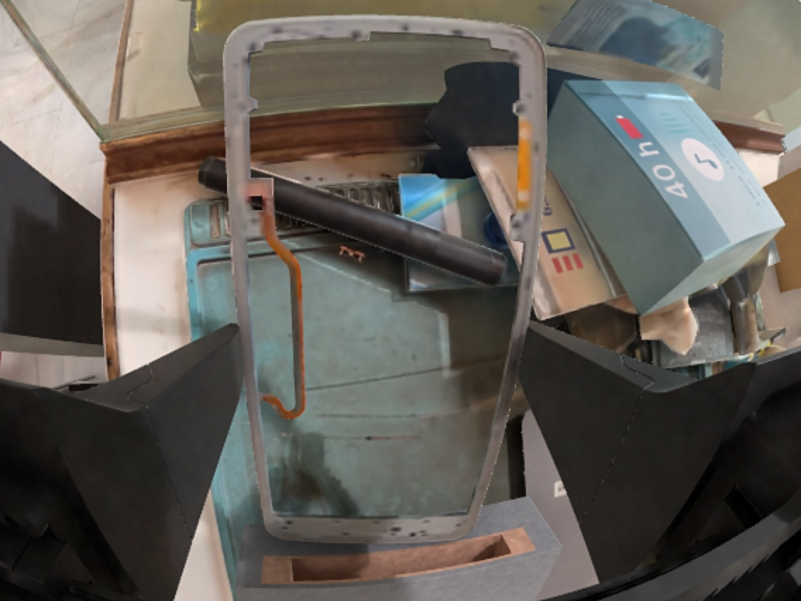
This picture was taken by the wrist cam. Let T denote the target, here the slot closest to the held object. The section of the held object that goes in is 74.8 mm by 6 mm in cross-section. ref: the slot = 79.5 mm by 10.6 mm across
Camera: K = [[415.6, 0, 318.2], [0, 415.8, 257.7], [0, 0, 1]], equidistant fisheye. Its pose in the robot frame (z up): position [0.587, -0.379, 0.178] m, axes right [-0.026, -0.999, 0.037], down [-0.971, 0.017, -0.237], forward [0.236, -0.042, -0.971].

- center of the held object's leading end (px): x=369, y=537
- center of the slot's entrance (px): x=404, y=562
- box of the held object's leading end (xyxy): [275, 527, 462, 539]
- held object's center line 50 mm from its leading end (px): x=378, y=440
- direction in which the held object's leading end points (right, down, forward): [0.02, 0.96, 0.27]
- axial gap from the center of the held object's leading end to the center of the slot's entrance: 2.6 mm
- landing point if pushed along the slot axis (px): x=369, y=542
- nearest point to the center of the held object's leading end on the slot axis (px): x=405, y=558
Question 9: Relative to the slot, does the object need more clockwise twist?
No.
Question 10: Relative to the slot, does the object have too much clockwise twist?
Yes.
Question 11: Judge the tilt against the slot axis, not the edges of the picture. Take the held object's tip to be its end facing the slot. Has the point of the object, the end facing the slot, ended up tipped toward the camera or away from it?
Away from it
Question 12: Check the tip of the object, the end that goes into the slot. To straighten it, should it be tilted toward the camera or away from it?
Toward the camera
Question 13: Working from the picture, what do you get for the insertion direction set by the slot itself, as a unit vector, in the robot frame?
[-0.91, 0.00, -0.41]
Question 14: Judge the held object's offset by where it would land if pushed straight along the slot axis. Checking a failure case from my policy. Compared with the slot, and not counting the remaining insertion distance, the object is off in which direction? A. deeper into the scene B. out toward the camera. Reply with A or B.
A
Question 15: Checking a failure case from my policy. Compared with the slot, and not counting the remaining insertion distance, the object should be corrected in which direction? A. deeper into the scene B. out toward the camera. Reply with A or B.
B
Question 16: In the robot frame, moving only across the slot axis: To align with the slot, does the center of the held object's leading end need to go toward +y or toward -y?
-y
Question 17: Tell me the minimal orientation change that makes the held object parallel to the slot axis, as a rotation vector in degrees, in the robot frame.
[0, 5, -1]
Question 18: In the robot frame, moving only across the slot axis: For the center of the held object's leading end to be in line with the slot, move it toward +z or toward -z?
+z
